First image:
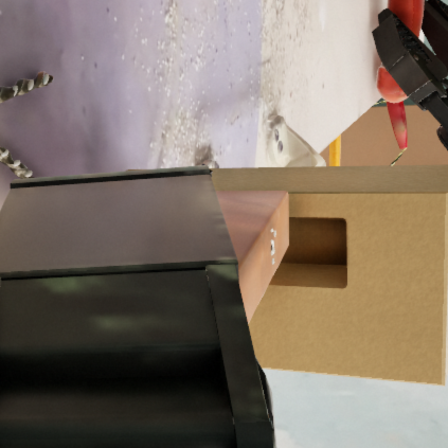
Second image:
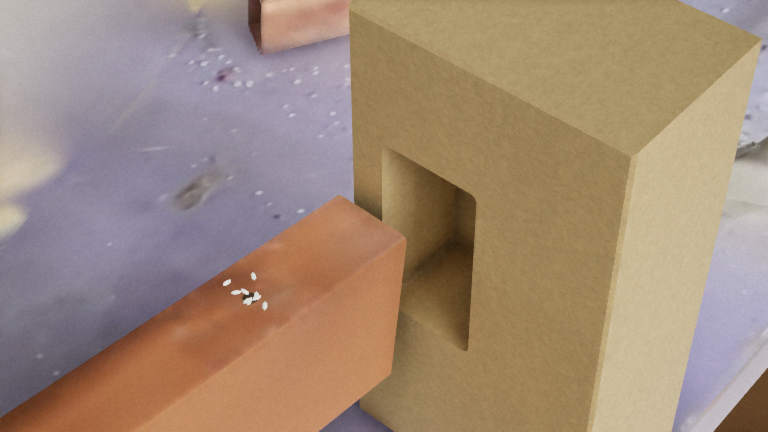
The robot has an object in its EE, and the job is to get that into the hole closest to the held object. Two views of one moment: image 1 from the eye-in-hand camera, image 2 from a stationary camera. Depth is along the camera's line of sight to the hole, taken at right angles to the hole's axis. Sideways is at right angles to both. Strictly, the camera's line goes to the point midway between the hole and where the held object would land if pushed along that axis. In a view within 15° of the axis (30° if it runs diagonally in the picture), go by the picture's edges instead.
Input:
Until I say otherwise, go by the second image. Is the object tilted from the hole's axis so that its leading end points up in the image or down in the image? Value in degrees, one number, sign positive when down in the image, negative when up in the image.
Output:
3.5

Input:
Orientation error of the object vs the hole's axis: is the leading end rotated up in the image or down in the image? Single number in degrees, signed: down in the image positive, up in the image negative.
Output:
3.5

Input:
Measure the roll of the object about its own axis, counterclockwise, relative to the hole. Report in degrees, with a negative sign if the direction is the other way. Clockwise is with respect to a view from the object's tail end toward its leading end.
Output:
-1.2

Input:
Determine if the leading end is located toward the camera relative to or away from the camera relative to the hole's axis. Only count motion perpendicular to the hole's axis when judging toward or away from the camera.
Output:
Away

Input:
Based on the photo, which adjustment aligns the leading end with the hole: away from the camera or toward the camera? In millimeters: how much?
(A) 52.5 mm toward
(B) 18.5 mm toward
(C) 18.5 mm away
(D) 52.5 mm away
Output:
B
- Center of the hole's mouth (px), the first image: (275, 251)
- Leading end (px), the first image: (224, 219)
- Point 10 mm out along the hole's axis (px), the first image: (267, 260)
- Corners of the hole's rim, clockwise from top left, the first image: (206, 216), (346, 217), (347, 288), (211, 282)
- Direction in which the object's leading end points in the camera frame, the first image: [0.37, -0.31, 0.88]
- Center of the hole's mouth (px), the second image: (426, 252)
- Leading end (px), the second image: (364, 287)
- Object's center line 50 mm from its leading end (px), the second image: (184, 419)
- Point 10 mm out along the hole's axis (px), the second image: (393, 280)
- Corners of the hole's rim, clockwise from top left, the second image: (381, 143), (476, 197), (467, 353), (382, 299)
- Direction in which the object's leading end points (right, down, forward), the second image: [0.66, -0.46, 0.60]
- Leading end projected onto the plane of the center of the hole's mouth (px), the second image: (381, 273)
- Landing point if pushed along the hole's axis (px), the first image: (229, 215)

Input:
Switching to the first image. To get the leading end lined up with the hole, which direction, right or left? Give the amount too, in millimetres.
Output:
Right, 15.8 mm

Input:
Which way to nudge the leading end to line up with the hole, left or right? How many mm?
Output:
Right, 15.8 mm

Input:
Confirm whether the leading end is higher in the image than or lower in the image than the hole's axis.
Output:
Higher
